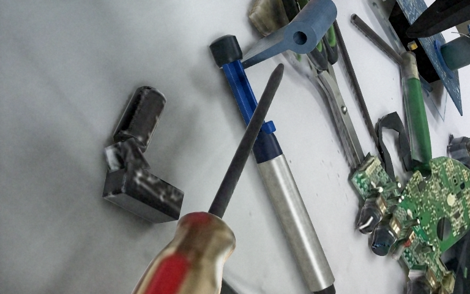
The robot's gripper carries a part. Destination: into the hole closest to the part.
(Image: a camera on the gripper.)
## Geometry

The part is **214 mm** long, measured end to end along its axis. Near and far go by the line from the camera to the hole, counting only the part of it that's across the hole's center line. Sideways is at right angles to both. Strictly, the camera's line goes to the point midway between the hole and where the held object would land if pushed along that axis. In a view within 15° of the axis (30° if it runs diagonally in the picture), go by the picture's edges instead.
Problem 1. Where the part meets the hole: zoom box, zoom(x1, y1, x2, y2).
zoom(230, 10, 330, 110)
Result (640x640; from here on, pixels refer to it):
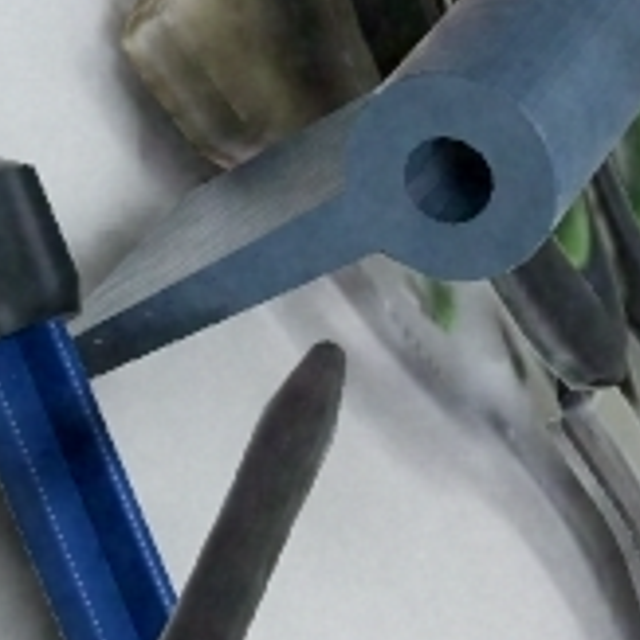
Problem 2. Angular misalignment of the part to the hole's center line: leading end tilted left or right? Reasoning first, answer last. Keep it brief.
Leading end at (328, 356)
30 mm back along its center line: (241, 535)
If it were straight, that would be at (193, 525)
The difference has a component of 43.9 px right
At about 12.62 px/mm, that's 43.9 / 12.62 = 3.5 mm
Its back end leans asin(3.5 / 30) = 7° that way, so its leading end points left
Answer: left
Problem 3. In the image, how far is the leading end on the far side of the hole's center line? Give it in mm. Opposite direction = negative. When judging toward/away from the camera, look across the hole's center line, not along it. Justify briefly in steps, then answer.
Leading end at (328, 356), hole at (448, 180)
Gap along the axis ≈ 18.2 mm
Pushed straight in, it lands at (401, 266)
Its miss has a component of 96.0 px farther from the camera
Scale that way ≈ 9.82 px/mm
Offset = 96.0 / 9.82 = 9.8 mm
Answer: 9.8
